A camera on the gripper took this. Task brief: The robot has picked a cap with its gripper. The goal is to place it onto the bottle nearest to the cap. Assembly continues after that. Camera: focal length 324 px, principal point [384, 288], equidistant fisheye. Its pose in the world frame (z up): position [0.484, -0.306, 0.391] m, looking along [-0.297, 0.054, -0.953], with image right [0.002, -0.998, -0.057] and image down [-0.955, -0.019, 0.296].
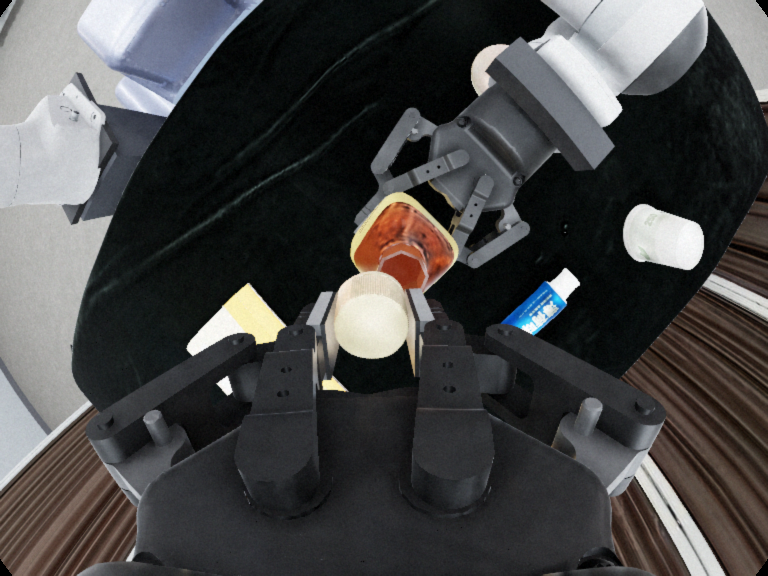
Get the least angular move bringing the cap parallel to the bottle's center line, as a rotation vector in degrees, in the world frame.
[-5, 5, 0]
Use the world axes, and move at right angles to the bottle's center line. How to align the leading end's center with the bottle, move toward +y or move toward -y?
-y
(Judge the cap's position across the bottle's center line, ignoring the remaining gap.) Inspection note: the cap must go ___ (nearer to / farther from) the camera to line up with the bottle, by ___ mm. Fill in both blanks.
Nearer to, 13.0 mm
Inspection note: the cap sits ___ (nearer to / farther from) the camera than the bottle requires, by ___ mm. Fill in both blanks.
Farther from, 13.0 mm
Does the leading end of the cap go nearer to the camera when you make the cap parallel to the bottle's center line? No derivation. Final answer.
No
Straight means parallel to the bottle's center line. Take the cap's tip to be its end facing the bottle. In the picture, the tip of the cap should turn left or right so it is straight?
right
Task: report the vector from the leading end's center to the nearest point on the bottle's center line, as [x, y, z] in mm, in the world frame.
[11.0, -13.7, 0.0]
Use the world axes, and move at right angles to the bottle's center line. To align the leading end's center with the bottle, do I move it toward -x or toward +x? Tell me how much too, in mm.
+x, 11.0 mm
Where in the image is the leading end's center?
[371, 301]
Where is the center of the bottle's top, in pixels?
[401, 276]
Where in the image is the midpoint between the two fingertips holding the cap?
[372, 317]
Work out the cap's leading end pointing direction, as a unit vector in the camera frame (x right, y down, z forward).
[-0.03, -0.38, 0.93]
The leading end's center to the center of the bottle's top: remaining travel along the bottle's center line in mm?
3.2 mm
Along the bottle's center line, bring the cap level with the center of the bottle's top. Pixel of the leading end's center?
[371, 299]
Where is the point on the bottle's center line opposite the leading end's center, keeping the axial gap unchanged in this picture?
[401, 278]
